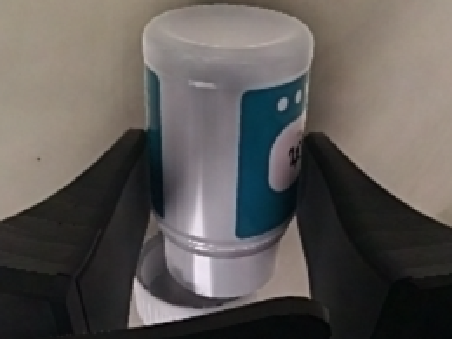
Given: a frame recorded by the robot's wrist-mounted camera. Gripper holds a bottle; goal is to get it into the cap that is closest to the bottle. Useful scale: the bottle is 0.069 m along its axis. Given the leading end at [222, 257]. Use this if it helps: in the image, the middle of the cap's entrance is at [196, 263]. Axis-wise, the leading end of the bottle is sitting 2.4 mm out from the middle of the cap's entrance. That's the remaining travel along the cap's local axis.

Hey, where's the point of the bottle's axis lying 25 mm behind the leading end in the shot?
[223, 188]
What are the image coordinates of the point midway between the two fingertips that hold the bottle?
[223, 161]
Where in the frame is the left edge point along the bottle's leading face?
[166, 256]
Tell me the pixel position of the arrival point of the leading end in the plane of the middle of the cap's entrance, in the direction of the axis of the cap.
[221, 263]
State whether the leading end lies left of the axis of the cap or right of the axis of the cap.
Right
